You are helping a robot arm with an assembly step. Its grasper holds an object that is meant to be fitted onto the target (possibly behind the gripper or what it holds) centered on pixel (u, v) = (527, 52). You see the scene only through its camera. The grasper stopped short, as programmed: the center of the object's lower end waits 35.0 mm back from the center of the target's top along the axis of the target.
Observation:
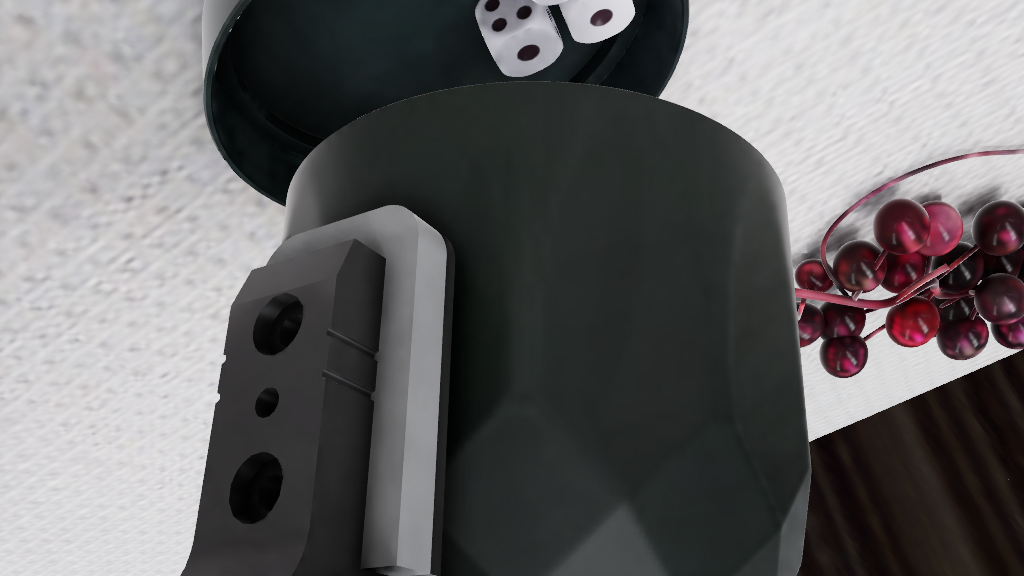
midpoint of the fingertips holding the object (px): (534, 347)
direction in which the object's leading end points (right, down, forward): [0.02, -0.90, 0.44]
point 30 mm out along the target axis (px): (580, 196)
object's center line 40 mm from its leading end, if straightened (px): (617, 484)
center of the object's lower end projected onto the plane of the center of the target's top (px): (477, 63)
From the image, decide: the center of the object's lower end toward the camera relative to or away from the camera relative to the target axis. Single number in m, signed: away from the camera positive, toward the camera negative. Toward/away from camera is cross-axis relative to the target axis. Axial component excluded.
-0.002
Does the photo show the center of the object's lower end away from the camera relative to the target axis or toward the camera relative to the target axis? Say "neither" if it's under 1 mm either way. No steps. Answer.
toward
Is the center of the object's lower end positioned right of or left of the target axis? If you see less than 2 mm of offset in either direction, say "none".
left
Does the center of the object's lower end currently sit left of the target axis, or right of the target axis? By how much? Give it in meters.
left, 0.009 m
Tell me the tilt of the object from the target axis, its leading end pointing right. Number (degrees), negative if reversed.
16.4
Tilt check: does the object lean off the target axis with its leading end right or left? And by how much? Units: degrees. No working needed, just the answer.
right, 16.4°
